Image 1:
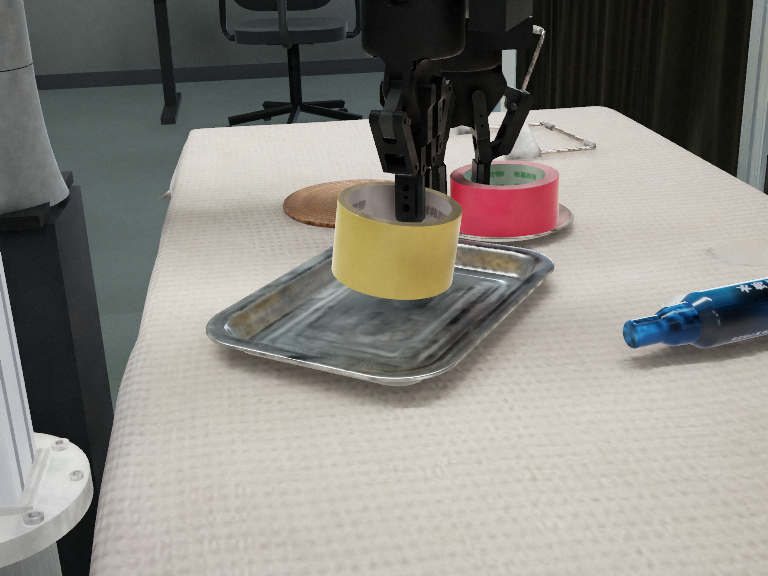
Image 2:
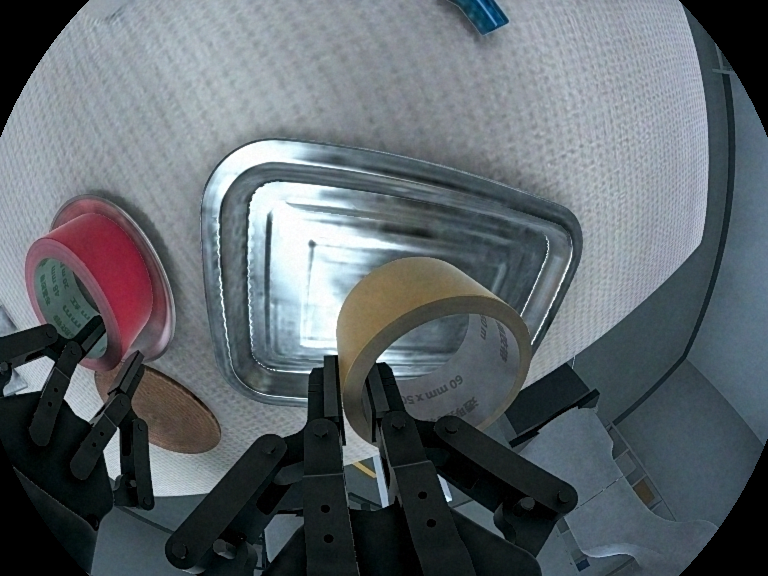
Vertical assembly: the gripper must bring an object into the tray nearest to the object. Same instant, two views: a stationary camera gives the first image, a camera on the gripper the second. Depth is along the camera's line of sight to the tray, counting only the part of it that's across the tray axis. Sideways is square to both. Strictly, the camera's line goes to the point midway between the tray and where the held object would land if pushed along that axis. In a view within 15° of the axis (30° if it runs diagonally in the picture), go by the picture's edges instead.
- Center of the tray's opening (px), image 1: [391, 290]
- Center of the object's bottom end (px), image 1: [392, 273]
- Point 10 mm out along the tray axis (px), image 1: [390, 278]
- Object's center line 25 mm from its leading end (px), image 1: [395, 242]
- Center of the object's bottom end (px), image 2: [412, 330]
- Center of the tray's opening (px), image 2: [411, 317]
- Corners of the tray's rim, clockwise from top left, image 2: [223, 159], [582, 232], [502, 392], [237, 392]
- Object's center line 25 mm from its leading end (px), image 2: [425, 352]
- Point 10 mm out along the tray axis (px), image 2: [416, 327]
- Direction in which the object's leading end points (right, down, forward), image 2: [-0.19, -0.35, 0.92]
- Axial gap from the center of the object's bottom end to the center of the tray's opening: 13.0 mm
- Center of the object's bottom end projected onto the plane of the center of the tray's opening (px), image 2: [407, 318]
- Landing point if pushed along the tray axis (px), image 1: [392, 289]
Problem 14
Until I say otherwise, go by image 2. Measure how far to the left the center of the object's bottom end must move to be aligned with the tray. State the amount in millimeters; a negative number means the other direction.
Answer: -2.9
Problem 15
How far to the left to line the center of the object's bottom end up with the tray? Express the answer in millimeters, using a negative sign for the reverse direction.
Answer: -2.9
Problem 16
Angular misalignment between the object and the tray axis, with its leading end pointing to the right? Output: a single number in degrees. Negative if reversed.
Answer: -4
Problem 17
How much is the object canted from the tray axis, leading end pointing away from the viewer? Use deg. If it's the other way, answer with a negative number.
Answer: 7
